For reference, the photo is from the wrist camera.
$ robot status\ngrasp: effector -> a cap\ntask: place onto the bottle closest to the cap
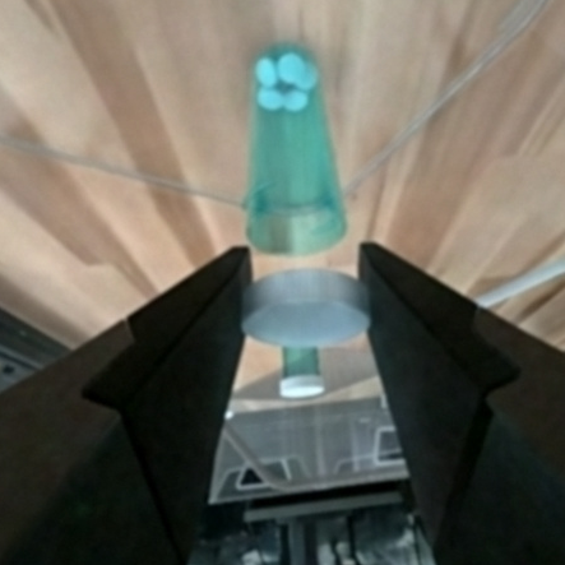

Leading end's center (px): (305, 296)
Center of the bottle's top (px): (297, 233)
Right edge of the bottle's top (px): (347, 228)
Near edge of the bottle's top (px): (294, 203)
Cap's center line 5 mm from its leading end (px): (306, 320)
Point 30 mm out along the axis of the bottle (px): (308, 379)
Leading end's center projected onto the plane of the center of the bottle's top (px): (301, 243)
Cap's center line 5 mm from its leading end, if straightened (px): (307, 320)
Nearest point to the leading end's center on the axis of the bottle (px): (301, 287)
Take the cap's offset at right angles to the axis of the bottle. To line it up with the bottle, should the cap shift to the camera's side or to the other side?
the camera's side
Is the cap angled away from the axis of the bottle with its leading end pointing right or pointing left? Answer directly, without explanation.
Right
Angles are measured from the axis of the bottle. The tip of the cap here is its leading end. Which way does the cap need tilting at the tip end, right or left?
Left
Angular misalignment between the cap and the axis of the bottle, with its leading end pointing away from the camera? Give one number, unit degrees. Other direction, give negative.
2
